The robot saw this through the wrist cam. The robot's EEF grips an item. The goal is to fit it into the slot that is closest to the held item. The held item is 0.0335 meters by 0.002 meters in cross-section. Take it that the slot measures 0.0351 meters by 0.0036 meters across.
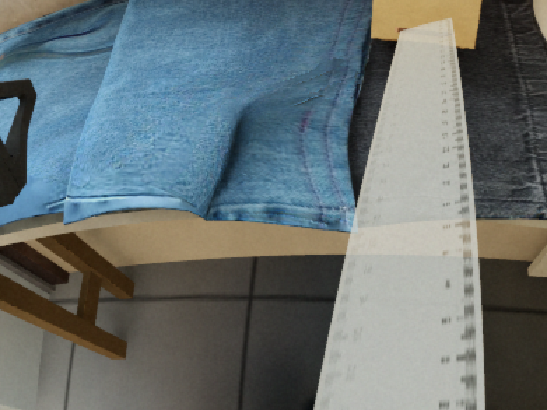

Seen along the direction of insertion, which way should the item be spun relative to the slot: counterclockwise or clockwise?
It should be spun clockwise.
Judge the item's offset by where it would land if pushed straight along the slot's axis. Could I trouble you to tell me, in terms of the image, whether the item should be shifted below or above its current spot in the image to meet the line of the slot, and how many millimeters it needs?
Below, 6 mm
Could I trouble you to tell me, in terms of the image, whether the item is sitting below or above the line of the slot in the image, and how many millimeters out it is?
Above, 6 mm
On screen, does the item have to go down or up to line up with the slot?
Down
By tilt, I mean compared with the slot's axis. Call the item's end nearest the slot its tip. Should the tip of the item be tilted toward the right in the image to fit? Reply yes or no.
no
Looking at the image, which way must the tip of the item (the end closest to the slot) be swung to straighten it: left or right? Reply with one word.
left
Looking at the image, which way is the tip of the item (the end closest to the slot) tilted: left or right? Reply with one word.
right
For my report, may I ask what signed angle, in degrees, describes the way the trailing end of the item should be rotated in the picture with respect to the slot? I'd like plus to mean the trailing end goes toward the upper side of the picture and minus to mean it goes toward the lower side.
+5°
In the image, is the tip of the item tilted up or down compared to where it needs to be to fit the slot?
up
